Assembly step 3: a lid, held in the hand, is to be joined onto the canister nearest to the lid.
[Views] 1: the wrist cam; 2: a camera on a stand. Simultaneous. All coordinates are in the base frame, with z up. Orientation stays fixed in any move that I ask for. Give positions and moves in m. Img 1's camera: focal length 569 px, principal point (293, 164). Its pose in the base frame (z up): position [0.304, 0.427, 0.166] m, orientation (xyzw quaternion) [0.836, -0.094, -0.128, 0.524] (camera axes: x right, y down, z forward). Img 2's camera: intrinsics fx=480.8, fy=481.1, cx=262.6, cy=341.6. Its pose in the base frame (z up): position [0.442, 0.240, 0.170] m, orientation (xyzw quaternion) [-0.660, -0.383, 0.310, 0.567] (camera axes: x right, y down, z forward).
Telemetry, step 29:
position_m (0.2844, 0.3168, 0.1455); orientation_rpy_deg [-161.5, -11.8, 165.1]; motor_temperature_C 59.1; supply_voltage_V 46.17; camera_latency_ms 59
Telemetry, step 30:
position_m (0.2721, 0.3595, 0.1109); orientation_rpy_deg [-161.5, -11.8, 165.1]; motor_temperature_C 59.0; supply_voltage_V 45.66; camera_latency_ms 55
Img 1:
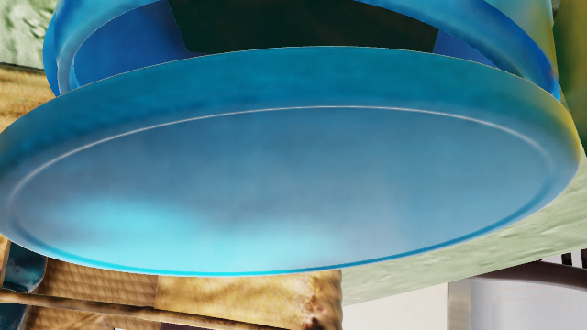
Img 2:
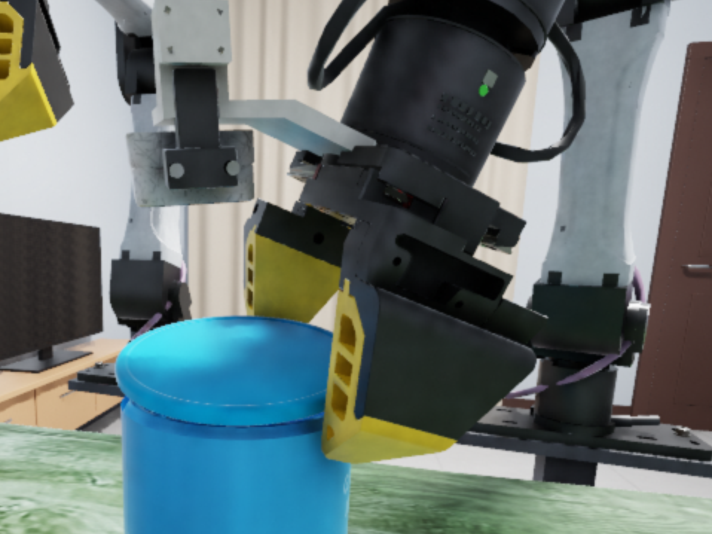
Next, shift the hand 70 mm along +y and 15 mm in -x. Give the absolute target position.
(0.2571, 0.4295, 0.1109)
